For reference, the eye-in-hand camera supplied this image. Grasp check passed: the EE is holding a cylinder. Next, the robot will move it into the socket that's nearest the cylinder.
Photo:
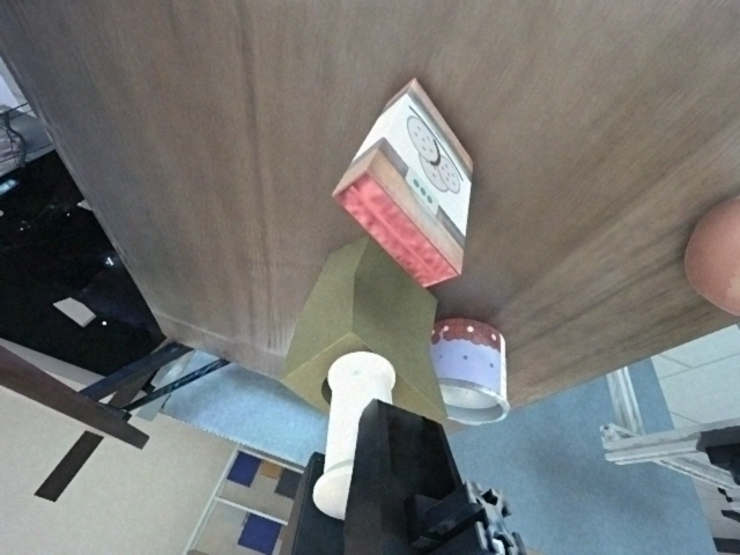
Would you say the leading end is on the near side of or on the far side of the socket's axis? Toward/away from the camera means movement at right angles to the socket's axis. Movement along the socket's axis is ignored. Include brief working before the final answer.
Leading end at [361, 376], socket at [353, 390]
Gap along the axis ≈ 4.3 mm
Pushed straight in, it lands at [361, 369]
Its miss has a component of 21.3 px to the near side
Scale that way ≈ 1.5 px/mm
Offset = 21.3 / 1.5 = 14.2 mm
Final answer: Near side

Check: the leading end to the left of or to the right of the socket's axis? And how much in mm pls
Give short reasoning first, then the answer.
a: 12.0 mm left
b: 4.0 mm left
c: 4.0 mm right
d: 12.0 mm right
Leading end at [361, 376], socket at [353, 390]
Gap along the axis ≈ 4.3 mm
Pushed straight in, it lands at [361, 369]
Its miss has a component of 8.4 px right
Scale that way ≈ 2.1 px/mm
Offset = 8.4 / 2.1 = 4.0 mm
Final answer: c

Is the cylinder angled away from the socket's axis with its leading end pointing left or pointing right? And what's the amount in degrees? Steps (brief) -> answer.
Leading end at [361, 376]
10 mm back along its center line: [361, 394]
If it were straight, that would be at [361, 394]
The difference has a component of 0.0 px left
At about 2.35 px/mm, that's 0.0 / 2.35 = 0.0 mm
Its rear end leans asin(0.0 / 10) = 0° that way
Final answer: 0 deg
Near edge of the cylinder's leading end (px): [362, 351]
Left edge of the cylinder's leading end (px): [328, 376]
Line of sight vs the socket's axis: 49 deg
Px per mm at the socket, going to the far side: 1.4
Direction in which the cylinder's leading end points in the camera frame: [-0.02, -0.49, 0.87]
